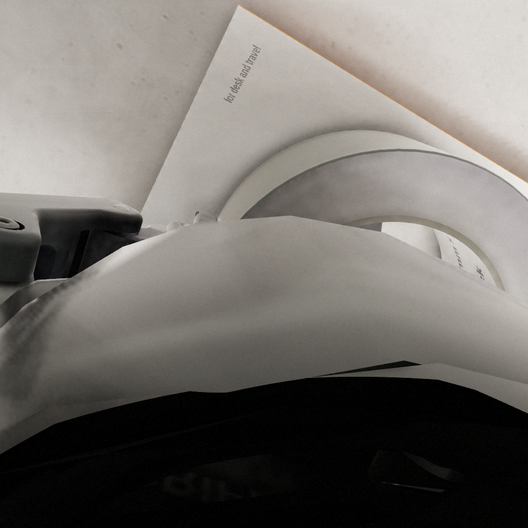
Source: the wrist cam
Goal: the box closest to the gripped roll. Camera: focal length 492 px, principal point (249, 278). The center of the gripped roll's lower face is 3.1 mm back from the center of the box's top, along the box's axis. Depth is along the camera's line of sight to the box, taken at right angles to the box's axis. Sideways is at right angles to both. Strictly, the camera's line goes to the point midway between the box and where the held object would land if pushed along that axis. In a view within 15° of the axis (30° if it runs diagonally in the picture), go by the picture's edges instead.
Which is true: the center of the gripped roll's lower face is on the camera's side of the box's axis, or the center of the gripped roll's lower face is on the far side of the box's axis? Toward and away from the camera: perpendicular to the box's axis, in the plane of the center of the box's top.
Camera's side

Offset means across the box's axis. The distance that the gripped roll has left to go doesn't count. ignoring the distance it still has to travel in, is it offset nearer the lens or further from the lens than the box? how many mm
nearer the lens, 7 mm

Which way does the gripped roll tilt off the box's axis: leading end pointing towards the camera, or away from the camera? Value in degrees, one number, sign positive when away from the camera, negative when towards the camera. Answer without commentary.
1

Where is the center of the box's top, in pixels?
(371, 279)

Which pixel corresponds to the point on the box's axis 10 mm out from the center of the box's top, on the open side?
(378, 289)

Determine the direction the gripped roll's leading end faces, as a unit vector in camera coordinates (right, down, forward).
[-0.01, -0.38, 0.92]

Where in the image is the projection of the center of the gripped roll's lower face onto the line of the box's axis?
(373, 282)

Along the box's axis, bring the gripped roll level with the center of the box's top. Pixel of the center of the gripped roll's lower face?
(346, 275)
